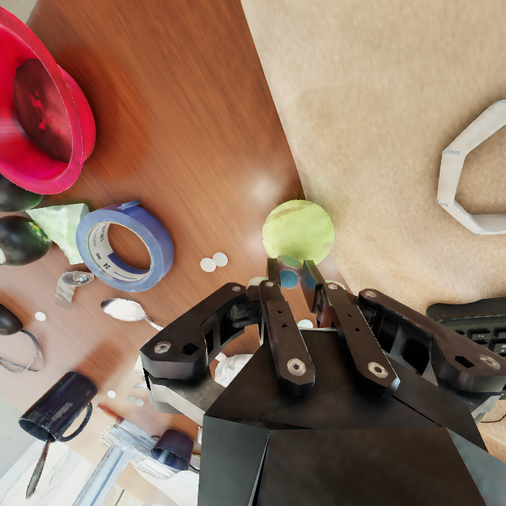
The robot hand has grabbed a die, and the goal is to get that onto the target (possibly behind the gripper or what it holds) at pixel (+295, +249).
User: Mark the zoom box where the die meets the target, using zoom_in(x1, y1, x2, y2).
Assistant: zoom_in(220, 190, 320, 290)
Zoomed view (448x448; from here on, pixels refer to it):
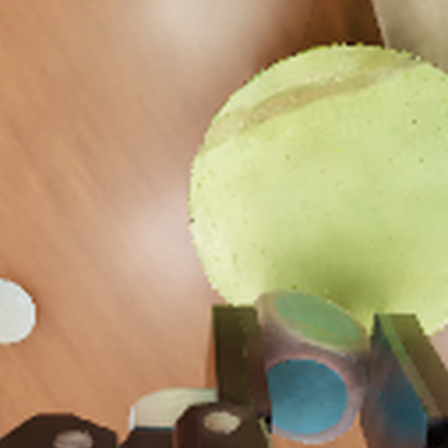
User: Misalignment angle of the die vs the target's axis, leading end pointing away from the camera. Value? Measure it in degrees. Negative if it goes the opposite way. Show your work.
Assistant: Leading end at (295, 336)
10 mm back along its center line: (301, 363)
If it were straight, that would be at (290, 364)
The difference has a component of 2.8 px nearer to the camera
At about 4.99 px/mm, that's 2.8 / 4.99 = 0.6 mm
Its back end leans asin(0.6 / 10) = 3° that way, so its leading end points further from the camera
Answer: +3
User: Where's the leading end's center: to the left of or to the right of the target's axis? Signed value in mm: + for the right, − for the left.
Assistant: -5.2
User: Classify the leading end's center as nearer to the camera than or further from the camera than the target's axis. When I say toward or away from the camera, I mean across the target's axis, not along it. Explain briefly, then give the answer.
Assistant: Leading end at (295, 336), target at (337, 265)
Gap along the axis ≈ 5.6 mm
Pushed straight on, it lands at (298, 321)
Its miss has a component of 61.4 px further from the camera
Scale that way ≈ 4.89 px/mm
Offset = 61.4 / 4.89 = 12.6 mm
Answer: Further
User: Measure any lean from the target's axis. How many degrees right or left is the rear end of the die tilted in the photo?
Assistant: 11° right.
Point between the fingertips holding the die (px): (305, 363)
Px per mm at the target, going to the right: 5.7
